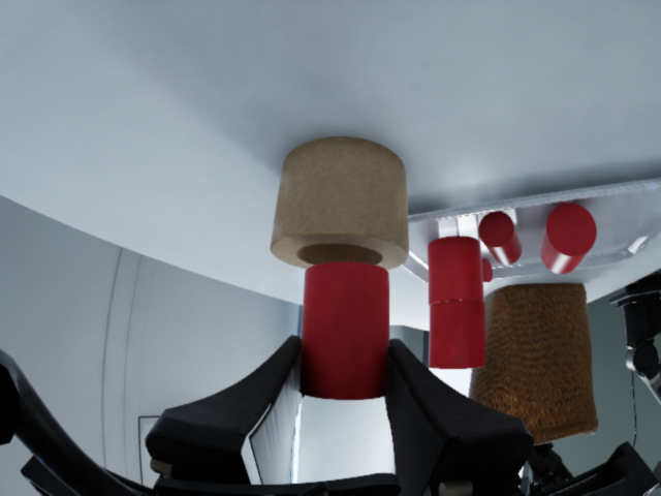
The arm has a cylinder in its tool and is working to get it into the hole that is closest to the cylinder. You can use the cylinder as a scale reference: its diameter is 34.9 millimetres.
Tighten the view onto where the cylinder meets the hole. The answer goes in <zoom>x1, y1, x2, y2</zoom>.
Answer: <zoom>260, 180, 570, 490</zoom>
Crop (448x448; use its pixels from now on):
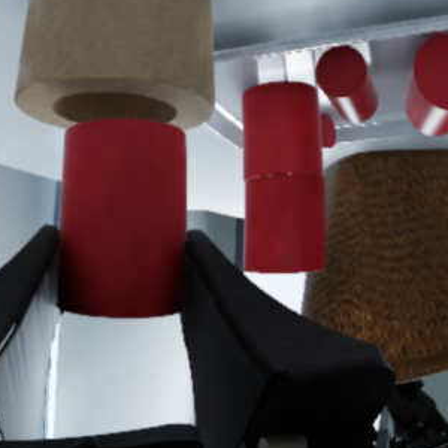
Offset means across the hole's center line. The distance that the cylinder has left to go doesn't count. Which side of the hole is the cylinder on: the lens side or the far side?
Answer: the lens side
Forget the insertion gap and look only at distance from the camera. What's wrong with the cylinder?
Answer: Too close to the camera.
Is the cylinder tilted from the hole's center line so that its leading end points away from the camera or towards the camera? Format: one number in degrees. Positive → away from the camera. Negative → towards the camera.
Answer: 1
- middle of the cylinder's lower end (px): x=125, y=135
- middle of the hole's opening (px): x=114, y=112
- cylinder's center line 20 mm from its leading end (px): x=123, y=204
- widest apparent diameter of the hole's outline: 125 px
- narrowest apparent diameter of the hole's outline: 36 px
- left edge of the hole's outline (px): x=52, y=109
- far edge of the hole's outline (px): x=114, y=128
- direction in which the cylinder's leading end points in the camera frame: [0.03, -0.94, 0.33]
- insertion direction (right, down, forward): [0.06, -0.95, 0.31]
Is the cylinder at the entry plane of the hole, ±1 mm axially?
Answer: no
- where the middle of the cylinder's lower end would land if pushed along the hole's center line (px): x=126, y=101
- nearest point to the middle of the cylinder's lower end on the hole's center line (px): x=112, y=144
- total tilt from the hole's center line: 2°
